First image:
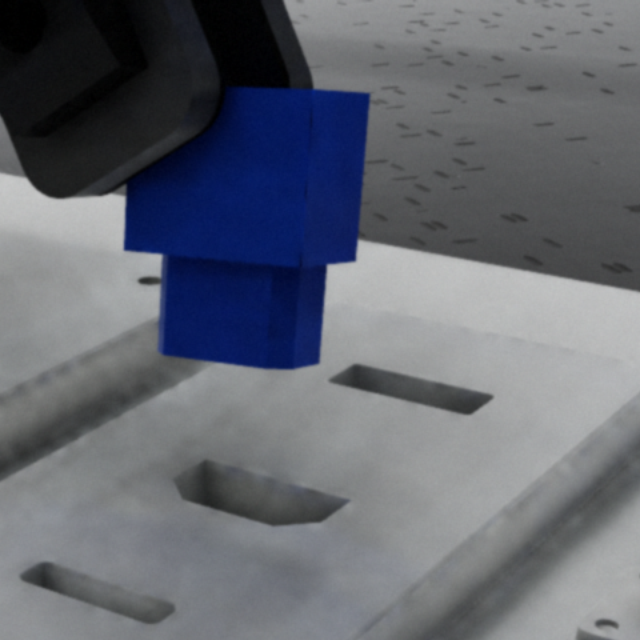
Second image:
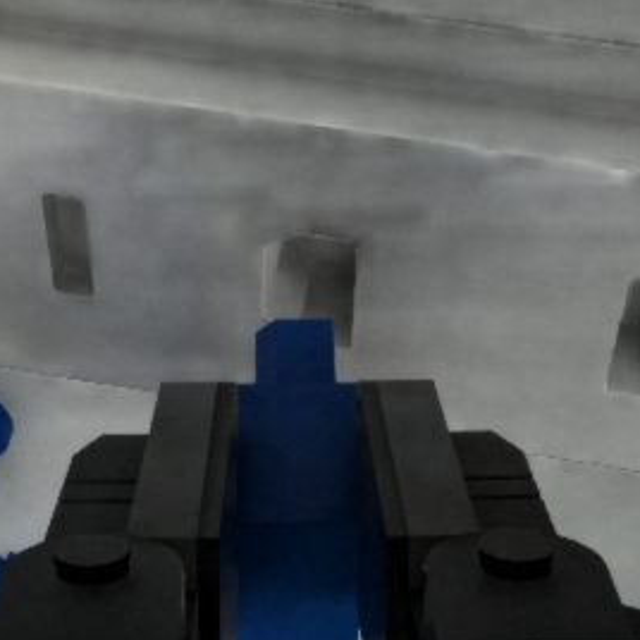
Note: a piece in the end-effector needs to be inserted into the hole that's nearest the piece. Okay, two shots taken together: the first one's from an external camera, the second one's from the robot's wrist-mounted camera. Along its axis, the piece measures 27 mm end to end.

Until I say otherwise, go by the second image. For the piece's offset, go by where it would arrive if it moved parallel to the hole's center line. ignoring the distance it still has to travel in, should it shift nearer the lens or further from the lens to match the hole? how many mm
further from the lens, 4 mm
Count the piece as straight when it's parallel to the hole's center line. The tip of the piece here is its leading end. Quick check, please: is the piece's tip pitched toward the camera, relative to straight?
No
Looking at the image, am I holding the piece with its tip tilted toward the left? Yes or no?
Yes
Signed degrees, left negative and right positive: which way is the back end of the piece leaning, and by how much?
+11°
